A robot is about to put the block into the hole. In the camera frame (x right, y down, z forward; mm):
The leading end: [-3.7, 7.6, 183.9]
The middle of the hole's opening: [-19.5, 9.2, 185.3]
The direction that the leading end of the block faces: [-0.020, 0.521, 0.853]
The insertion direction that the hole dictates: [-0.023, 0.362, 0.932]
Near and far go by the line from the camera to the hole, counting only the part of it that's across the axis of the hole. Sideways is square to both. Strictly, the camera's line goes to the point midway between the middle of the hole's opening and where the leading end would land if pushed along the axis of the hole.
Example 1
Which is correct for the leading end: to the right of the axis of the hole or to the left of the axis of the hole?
right

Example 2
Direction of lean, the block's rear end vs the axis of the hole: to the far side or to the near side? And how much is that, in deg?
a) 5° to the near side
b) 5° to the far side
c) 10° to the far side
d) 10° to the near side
c

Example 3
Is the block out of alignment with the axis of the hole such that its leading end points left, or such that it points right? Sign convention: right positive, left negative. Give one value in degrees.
-1
